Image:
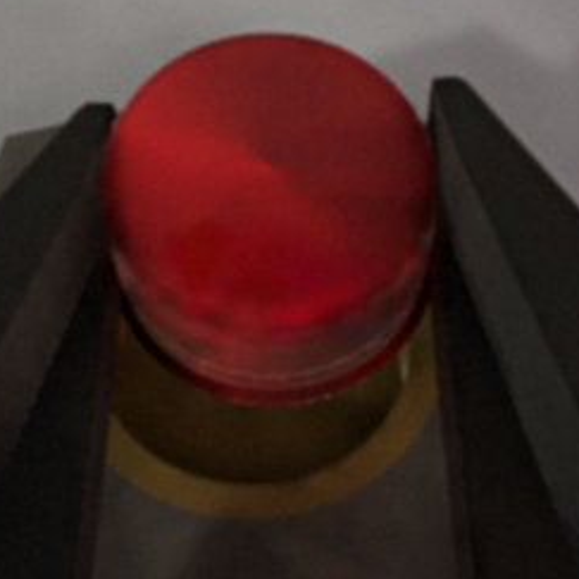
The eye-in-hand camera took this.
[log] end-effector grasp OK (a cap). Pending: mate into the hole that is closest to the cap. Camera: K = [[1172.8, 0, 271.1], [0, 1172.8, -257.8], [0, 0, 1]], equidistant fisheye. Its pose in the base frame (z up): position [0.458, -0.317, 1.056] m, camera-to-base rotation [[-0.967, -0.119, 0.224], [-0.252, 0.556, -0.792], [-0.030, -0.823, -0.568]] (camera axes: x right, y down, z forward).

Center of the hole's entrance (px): (251,341)
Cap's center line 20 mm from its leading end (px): (269,172)
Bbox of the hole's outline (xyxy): [95, 213, 409, 484]
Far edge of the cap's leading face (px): (261,116)
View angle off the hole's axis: 26 degrees
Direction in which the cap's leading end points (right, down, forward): [0.02, 0.73, 0.69]
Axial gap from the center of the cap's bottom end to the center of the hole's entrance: 20 mm
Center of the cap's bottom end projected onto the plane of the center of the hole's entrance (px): (278,340)
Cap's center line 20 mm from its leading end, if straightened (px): (267,142)

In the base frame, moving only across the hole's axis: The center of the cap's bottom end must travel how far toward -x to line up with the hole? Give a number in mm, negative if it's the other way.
-3

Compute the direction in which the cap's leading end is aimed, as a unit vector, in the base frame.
[0.05, -0.15, -0.99]

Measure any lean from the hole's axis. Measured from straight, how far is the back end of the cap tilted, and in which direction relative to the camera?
9°, toward the camera

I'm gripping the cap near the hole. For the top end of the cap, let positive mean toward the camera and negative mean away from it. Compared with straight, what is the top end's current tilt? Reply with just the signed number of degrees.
9

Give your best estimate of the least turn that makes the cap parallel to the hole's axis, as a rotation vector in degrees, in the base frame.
[8, 3, 0]
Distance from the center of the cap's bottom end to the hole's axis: 3 mm
